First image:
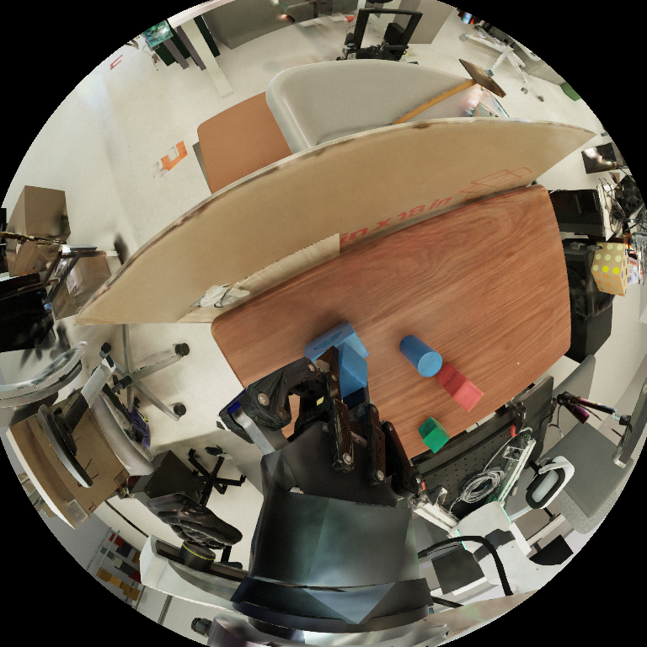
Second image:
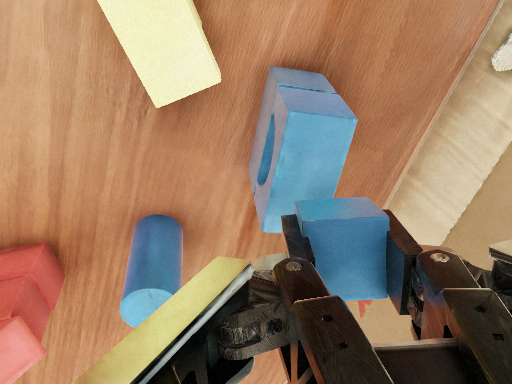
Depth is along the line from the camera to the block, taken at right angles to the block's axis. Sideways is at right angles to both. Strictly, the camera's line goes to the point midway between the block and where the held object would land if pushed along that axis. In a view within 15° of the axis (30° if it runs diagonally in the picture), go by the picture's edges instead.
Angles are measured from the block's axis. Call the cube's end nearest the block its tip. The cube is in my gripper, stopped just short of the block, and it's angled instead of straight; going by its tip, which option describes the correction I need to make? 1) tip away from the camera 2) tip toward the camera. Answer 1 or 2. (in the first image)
1
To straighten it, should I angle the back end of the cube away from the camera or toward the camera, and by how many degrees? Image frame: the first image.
Toward the camera, 14.9 degrees
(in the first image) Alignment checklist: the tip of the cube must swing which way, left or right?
left
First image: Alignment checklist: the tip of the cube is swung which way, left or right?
right
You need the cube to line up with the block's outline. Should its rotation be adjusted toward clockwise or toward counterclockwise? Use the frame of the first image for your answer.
It should be adjusted toward clockwise.
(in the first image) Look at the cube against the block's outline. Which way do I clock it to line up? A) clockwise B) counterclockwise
A
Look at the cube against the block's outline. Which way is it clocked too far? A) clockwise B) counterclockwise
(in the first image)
B
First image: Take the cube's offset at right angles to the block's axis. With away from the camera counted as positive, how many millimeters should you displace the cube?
9.2 mm
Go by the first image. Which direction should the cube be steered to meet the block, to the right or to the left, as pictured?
It should be steered to the left.
